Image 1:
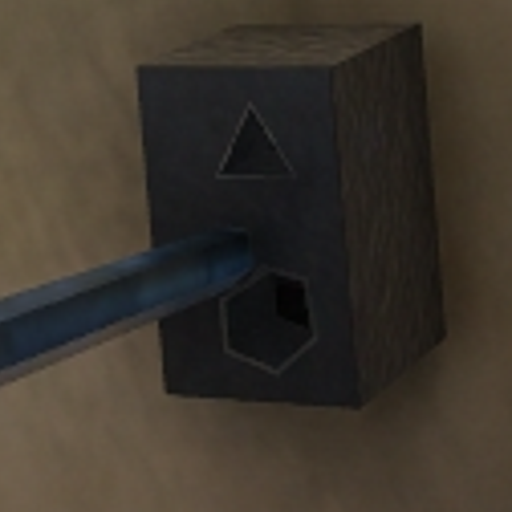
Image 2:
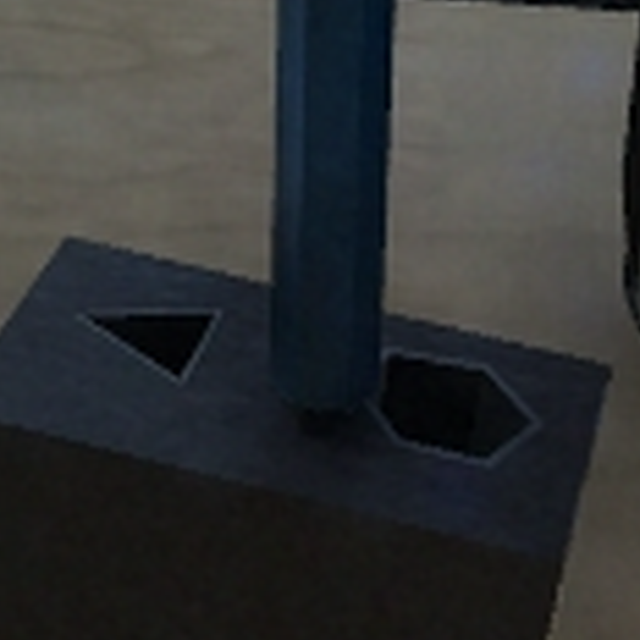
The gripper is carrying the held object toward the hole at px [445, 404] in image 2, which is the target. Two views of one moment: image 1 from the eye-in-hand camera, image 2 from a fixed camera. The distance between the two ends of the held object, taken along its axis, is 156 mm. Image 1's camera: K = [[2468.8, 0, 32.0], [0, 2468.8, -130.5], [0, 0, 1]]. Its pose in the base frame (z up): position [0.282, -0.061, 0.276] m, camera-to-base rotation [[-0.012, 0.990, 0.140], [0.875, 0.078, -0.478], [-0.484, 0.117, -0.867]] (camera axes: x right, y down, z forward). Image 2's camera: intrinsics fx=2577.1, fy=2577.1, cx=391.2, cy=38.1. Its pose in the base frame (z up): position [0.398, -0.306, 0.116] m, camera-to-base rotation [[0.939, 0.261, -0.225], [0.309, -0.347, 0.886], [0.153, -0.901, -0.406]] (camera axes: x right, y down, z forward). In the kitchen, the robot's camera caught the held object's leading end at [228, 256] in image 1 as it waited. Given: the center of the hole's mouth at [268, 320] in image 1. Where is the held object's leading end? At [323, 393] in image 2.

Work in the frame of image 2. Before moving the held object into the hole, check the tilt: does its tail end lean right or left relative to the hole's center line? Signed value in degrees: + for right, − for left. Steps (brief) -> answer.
Leading end at [323, 393]
10 mm back along its center line: [328, 243]
If it were straight, that would be at [346, 255]
The difference has a component of 21.0 px left
At about 16.22 px/mm, that's 21.0 / 16.22 = 1.3 mm
Its tail end leans asin(1.3 / 10) = 7° that way, so its leading end points right
Answer: -7
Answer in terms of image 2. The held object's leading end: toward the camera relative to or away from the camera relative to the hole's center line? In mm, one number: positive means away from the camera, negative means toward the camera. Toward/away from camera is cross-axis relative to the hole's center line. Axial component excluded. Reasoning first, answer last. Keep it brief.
Image 2: leading end at [323, 393], hole at [445, 404]
Image 1: leading end at [228, 256], hole at [268, 320]
Let g be the gap along the axis, d the offset away from image 2's camera, and s the offset to the right in image 2
s ≈ -7.8 mm
In image 2 it looks -0.8 mm out along the axis: 0.85 g + 0.53 d + 0.01 s = -0.8
In image 1 it looks -0.3 mm out along the axis: 0.49 g - 0.78 d + 0.4 s = -0.3
Solving: g = 1.0 mm, d = -3.0 mm
Answer: -3.0
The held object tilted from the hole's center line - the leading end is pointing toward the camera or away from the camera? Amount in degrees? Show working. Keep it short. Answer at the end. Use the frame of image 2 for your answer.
Leading end at [323, 393]
10 mm back along its center line: [328, 243]
If it were straight, that would be at [346, 255]
The difference has a component of 12.1 px away from the camera
At about 7.85 px/mm, that's 12.1 / 7.85 = 1.5 mm
Its tail end leans asin(1.5 / 10) = 9° that way, so its leading end points toward the camera
Answer: toward, 9 degrees
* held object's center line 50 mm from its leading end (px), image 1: [72, 315]
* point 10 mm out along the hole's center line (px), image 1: [231, 345]
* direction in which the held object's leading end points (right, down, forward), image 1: [0.37, 0.04, 0.93]
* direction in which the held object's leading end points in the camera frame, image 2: [-0.04, 0.97, 0.25]
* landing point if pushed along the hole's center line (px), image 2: [321, 407]
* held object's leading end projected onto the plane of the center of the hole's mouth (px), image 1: [232, 254]
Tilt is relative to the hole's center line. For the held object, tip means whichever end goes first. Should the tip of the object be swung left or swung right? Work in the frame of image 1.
It should be swung right.
